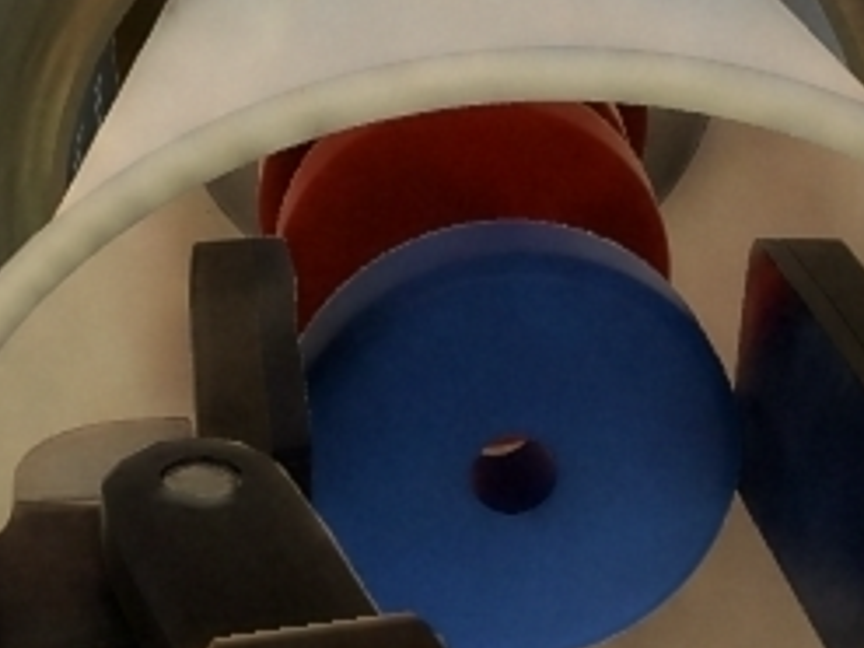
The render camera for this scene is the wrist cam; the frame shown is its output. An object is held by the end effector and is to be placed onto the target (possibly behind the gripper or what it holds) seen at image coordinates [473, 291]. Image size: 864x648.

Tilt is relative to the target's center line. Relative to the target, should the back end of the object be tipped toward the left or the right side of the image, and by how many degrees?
Toward the left side, 5 degrees

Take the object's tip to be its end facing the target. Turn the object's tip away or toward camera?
toward
